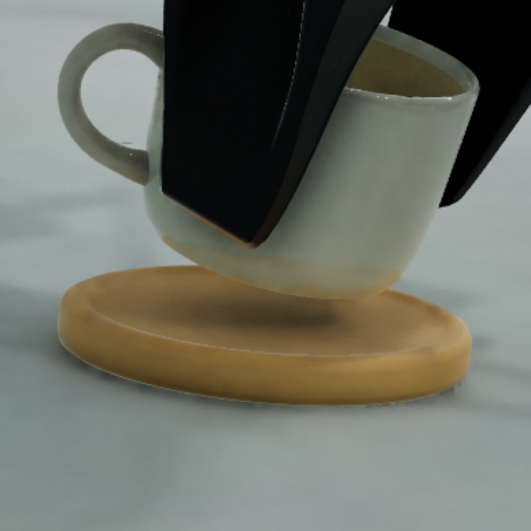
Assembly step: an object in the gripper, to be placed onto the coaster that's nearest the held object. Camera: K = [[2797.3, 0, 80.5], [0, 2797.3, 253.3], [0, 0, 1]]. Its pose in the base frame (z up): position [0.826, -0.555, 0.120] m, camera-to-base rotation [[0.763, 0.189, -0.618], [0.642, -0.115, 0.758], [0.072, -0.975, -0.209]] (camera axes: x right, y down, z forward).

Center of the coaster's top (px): (265, 315)
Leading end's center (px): (268, 254)
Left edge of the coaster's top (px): (58, 297)
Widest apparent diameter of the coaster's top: 414 px
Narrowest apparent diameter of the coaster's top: 94 px
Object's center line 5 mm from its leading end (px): (275, 229)
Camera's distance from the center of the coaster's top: 50.0 cm
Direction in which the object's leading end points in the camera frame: [-0.24, 0.92, 0.32]
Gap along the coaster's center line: 10.3 mm
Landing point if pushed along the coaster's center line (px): (263, 311)
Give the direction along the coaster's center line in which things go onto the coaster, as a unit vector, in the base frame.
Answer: [0.00, 0.00, -1.00]
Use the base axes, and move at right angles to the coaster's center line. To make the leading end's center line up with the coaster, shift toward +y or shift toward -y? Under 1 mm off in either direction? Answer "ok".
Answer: -y
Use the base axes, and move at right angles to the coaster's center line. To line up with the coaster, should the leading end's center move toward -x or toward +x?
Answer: +x
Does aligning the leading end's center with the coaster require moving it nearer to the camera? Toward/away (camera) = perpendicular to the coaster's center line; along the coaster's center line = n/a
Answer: Yes
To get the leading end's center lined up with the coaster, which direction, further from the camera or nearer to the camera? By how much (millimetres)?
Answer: 3.3 mm nearer
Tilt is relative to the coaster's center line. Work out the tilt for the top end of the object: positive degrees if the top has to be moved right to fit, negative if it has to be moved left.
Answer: -10°
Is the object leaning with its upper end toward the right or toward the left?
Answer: Its upper end is leaning toward the right.
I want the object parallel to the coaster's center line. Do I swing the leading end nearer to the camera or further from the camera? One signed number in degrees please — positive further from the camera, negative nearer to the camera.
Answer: -6
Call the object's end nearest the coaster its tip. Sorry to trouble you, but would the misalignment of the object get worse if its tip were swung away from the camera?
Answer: Yes
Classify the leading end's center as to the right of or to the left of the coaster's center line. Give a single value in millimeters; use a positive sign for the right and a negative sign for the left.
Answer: -0.4
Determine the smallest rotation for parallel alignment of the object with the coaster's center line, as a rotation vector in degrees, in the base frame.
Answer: [1, -12, 0]
